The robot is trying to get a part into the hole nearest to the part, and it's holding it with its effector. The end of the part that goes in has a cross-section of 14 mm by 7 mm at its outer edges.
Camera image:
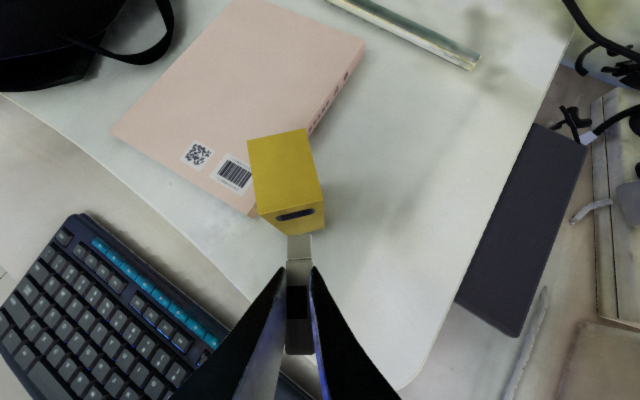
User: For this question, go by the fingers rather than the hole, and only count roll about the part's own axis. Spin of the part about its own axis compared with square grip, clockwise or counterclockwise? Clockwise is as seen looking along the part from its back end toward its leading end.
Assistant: counterclockwise
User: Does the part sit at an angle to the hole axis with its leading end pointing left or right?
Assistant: right
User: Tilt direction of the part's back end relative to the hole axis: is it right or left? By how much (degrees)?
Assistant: 11° left
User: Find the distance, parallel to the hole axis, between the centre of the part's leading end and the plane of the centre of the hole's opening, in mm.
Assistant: 12 mm
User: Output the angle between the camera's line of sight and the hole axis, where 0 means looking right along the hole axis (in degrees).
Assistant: 76
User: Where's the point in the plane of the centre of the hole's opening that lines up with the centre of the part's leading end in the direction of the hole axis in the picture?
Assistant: [294, 212]
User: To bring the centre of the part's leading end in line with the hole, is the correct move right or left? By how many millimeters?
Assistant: 0 mm
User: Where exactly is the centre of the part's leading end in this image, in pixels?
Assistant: [299, 235]
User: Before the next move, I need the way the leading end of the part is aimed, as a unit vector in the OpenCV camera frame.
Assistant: [-0.04, -0.94, 0.33]
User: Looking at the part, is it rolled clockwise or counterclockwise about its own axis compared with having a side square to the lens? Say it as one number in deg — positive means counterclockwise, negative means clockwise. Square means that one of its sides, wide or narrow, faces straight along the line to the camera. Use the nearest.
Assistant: 14
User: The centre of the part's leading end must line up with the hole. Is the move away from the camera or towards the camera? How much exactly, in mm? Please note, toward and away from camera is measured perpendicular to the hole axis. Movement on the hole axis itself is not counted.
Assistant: Unclear from this view: somewhere between 1 mm towards and 9 mm away. I'd look again from closer, or from another side.
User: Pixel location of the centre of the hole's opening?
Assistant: [295, 215]
